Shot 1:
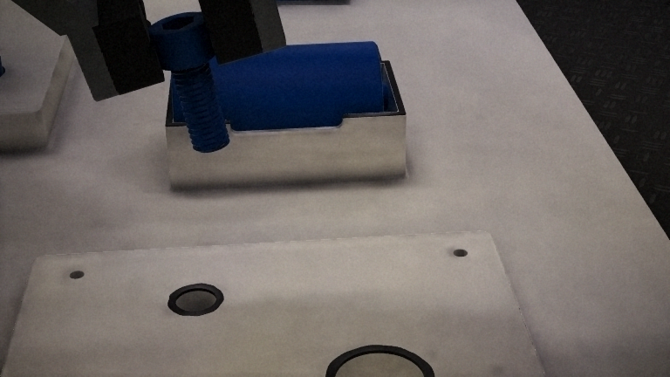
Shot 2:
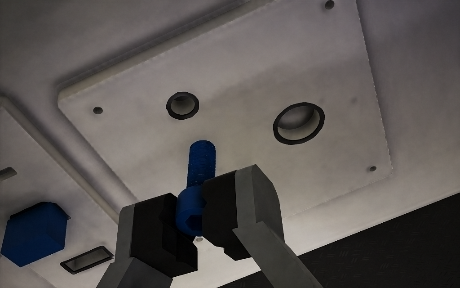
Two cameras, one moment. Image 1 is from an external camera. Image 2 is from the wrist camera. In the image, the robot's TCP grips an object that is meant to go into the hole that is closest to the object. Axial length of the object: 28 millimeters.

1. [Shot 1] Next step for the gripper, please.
Swing the object's tail end 10 degrees right and 2 degrees to the near side, pivoting on its leading end. Move the object 6.2 mm left and 6.2 mm to the near side. Then guide it straight in.
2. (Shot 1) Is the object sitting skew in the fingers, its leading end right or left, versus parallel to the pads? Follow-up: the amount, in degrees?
Left, 2 degrees
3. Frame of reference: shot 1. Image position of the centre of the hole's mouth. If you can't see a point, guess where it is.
(195, 299)
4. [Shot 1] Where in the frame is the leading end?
(211, 144)
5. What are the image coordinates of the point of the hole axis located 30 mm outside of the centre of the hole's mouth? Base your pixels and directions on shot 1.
(185, 181)
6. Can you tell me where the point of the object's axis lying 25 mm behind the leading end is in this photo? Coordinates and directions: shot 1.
(181, 36)
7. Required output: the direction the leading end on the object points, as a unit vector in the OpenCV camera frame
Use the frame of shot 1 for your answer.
[0.20, 0.87, 0.46]
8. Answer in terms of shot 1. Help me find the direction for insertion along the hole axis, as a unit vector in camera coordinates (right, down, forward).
[0.02, 0.88, 0.48]
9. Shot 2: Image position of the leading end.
(202, 149)
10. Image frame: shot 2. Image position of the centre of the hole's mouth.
(182, 106)
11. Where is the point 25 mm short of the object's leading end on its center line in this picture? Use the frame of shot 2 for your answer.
(199, 214)
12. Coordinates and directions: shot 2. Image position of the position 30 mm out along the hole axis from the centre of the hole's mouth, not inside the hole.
(192, 159)
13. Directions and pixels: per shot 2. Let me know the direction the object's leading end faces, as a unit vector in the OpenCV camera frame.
[-0.01, -0.69, 0.73]
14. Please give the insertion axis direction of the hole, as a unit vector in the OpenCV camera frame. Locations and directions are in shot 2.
[-0.18, -0.65, 0.74]
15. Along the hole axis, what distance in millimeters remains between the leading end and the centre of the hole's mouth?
35.0 mm
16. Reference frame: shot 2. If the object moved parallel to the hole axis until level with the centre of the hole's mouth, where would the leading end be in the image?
(189, 86)
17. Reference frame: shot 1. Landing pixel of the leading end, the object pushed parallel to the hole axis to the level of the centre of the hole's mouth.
(222, 281)
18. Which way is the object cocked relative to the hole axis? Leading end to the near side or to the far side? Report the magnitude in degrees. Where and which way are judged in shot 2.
Near side, 1 degree
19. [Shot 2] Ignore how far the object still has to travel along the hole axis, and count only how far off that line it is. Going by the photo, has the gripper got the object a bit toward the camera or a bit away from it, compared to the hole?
A bit toward the camera, 8.0 mm.
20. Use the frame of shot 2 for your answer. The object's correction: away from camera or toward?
Away from the camera.
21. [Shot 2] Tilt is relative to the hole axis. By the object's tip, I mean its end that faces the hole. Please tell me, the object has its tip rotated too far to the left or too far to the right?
Too far to the right.
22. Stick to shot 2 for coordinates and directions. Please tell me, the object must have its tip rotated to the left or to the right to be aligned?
To the left.
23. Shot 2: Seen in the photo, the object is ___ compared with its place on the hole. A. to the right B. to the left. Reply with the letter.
A
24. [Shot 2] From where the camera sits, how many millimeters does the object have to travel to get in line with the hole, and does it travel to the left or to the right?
3.8 mm, to the left
